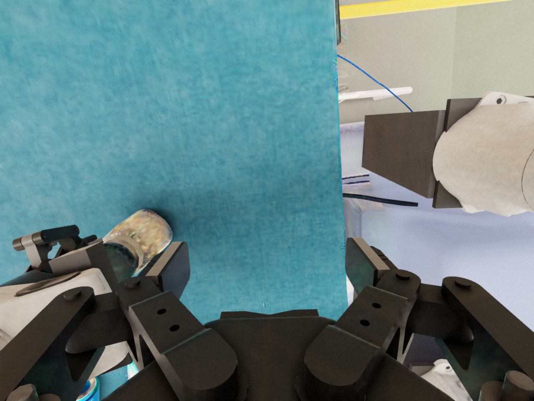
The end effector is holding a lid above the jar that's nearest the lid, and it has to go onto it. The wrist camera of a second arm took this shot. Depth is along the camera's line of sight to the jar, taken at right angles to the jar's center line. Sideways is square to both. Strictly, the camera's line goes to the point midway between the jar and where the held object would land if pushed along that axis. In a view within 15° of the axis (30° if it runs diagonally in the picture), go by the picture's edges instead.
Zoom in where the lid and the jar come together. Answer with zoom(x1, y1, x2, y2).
zoom(60, 210, 170, 320)
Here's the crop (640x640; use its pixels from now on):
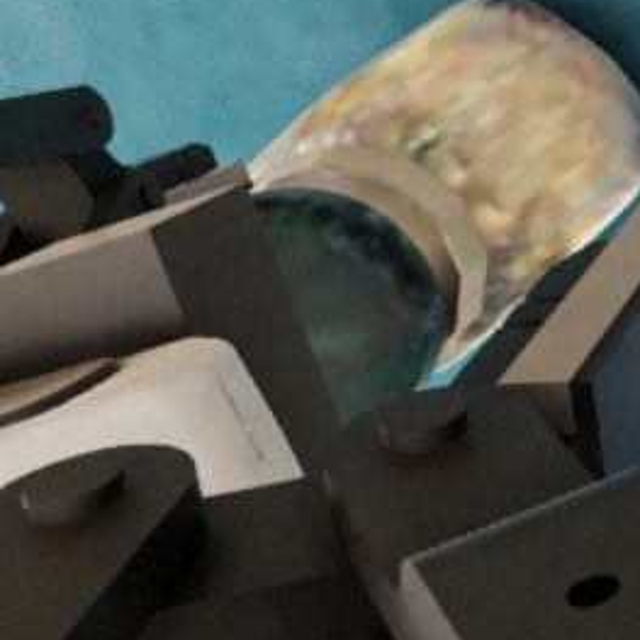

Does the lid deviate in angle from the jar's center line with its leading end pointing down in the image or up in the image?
Down

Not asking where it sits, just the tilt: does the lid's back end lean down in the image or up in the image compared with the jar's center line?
Up

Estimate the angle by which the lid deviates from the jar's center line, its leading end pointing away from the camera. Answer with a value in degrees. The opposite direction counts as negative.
+14

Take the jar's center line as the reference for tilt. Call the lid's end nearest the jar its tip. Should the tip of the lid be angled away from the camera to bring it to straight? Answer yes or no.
no

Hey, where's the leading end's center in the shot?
(288, 333)

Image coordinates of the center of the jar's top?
(339, 279)

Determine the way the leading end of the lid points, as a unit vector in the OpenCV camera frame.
[-0.14, -0.08, 0.99]

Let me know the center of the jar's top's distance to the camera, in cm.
43.9 cm

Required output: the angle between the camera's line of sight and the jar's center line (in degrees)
39°

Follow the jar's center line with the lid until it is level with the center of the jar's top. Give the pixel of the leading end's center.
(345, 281)
